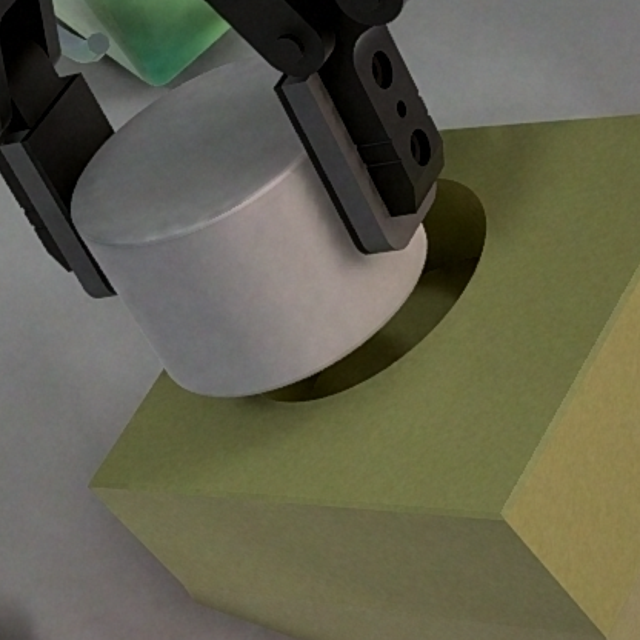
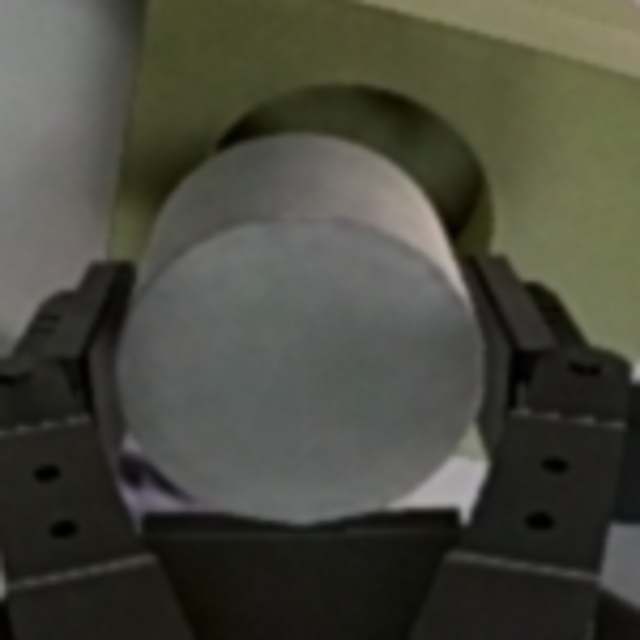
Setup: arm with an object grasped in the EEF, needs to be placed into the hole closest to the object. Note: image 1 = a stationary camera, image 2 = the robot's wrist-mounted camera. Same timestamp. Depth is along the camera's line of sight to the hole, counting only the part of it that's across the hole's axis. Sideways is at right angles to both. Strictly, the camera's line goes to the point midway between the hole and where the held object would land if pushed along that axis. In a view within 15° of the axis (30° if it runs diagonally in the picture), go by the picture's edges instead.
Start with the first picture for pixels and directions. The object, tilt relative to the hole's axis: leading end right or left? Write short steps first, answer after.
Leading end at (295, 299)
30 mm back along its center line: (221, 173)
If it were straight, that would be at (200, 189)
The difference has a component of 26.2 px right
At about 5.63 px/mm, that's 26.2 / 5.63 = 4.7 mm
Its rear end leans asin(4.7 / 30) = 9° that way, so its leading end points left
So: Left
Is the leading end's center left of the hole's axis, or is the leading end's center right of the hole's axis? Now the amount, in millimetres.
10.5 mm left
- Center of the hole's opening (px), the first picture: (359, 287)
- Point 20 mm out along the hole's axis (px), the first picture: (298, 215)
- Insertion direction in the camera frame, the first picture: [0.58, 0.66, 0.48]
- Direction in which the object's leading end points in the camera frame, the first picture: [0.46, 0.75, 0.48]
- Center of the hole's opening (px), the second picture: (343, 225)
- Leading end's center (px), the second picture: (297, 276)
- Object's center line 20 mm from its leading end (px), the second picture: (298, 330)
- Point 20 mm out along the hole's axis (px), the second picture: (336, 285)
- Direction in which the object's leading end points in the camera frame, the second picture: [-0.02, -0.33, 0.94]
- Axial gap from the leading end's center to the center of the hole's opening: 6.6 mm
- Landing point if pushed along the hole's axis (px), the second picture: (300, 257)
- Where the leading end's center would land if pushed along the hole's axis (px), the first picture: (315, 323)
